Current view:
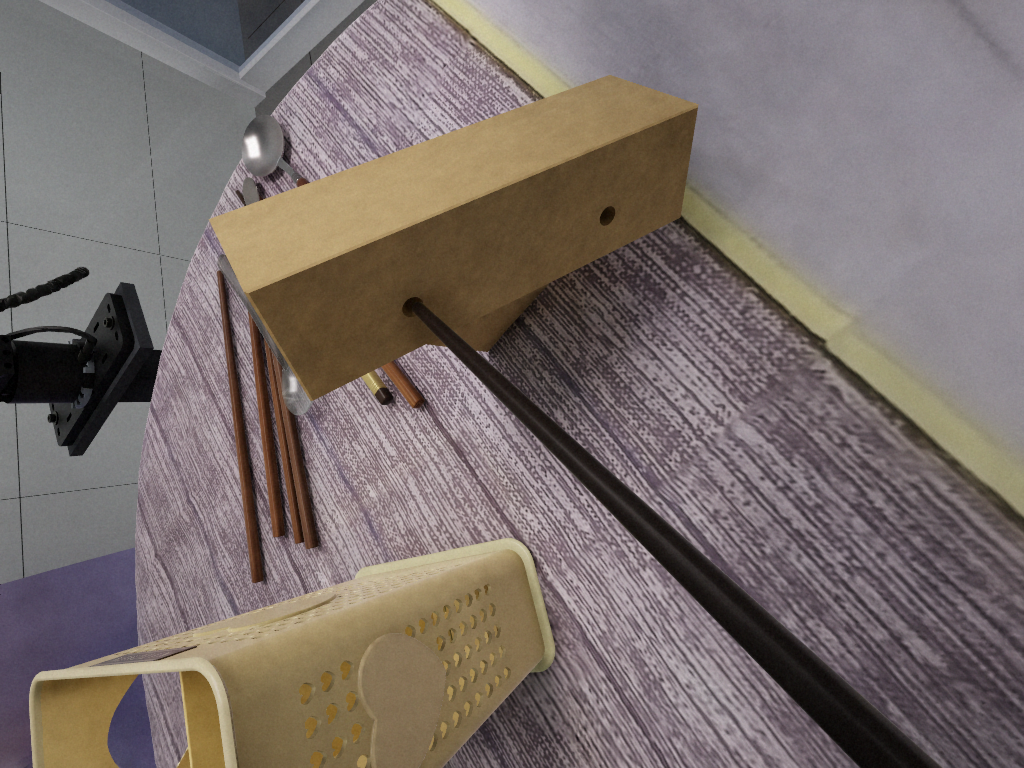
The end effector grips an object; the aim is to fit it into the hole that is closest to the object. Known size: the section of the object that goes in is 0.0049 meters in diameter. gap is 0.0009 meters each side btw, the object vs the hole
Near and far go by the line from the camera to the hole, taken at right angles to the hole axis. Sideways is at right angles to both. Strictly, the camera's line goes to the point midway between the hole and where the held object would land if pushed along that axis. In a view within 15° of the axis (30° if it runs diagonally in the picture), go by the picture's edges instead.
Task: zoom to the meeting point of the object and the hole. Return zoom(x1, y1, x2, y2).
zoom(360, 260, 460, 360)
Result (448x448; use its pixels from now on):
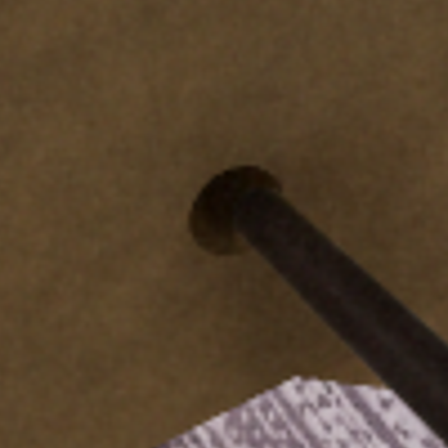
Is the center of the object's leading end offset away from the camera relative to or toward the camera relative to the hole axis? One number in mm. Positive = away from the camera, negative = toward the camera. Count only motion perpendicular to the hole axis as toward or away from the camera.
-1
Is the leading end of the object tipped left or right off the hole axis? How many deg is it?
left, 3 degrees
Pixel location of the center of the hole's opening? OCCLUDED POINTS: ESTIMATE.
(237, 211)
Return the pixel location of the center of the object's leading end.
(252, 207)
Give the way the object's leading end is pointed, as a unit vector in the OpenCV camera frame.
[-0.60, -0.55, 0.58]
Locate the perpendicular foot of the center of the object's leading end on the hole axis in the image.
(246, 221)
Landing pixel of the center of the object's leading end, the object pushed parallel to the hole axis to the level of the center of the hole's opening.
(243, 197)
